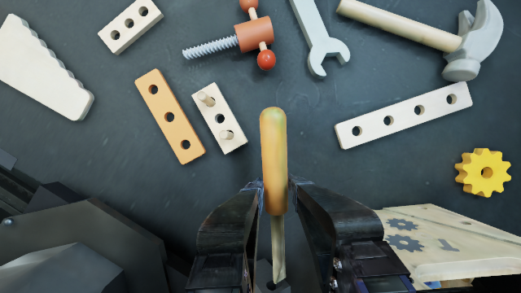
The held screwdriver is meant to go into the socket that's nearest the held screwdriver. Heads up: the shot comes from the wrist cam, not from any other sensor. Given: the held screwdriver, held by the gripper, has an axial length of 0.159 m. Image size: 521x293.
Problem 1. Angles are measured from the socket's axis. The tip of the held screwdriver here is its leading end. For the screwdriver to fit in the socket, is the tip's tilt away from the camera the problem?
Yes

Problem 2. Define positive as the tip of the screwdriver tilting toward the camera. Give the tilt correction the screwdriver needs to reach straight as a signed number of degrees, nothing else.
13

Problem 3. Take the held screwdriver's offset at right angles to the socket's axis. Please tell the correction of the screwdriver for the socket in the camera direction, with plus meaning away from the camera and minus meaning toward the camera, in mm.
+4.2 mm

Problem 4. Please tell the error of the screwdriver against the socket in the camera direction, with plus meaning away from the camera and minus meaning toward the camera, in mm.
-4.2 mm

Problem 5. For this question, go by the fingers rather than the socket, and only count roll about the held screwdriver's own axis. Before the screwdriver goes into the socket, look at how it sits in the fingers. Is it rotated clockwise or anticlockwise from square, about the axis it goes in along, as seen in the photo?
It's rotated anticlockwise from square.

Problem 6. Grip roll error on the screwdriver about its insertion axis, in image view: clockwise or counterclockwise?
counterclockwise

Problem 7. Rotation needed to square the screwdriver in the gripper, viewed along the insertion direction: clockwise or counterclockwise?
Clockwise

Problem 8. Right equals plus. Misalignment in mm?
5.5 mm

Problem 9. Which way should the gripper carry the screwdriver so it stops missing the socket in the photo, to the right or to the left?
It should carry it to the left.

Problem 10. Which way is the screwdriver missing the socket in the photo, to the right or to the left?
It's missing it to the right.
